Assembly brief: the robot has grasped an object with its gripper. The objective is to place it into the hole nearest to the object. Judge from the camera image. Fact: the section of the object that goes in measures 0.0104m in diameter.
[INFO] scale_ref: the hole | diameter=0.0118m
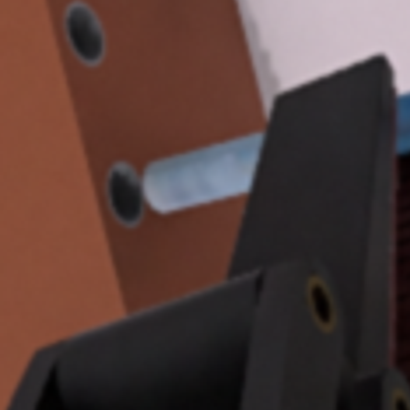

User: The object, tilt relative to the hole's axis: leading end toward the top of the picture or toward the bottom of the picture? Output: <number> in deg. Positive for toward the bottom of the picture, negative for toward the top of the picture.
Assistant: 1
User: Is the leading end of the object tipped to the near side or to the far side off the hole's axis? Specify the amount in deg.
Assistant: 8° to the far side
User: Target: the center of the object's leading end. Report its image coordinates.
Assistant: (160, 186)
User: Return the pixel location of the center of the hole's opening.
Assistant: (126, 194)
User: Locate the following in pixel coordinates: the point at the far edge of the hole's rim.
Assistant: (141, 190)
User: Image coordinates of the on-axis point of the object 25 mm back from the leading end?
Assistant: (262, 160)
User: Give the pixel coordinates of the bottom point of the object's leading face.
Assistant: (165, 212)
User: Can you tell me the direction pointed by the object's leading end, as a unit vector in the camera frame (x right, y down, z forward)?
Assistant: [-0.89, 0.25, 0.37]
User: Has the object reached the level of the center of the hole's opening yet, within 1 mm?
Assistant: no
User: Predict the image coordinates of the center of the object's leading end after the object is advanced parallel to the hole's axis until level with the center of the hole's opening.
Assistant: (132, 193)
